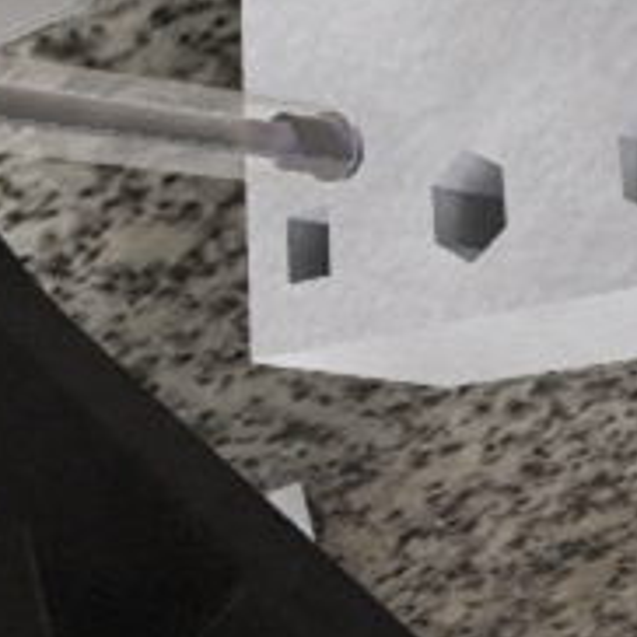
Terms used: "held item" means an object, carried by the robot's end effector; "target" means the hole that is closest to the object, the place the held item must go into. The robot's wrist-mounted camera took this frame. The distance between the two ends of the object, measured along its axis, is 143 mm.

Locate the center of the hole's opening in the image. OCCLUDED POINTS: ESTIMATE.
x=468, y=205
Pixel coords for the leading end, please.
x=342, y=148
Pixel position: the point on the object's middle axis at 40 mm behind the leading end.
x=18, y=105
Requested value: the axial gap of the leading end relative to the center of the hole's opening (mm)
13.8 mm
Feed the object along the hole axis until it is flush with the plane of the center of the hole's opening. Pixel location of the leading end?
x=453, y=169
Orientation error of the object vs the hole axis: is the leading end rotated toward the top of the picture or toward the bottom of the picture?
Up
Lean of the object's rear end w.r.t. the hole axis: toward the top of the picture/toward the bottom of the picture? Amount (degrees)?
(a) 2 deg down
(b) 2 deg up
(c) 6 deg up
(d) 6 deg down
a
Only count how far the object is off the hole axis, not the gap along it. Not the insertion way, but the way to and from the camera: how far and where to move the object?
2.8 mm closer to the camera
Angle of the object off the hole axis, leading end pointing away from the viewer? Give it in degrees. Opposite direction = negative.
+10
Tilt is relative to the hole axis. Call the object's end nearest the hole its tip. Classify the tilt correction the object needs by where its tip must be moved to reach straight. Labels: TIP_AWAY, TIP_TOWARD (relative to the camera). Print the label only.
TIP_TOWARD
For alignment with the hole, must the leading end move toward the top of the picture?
No
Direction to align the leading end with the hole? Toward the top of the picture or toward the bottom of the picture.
Down
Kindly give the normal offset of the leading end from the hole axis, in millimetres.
4.2 mm
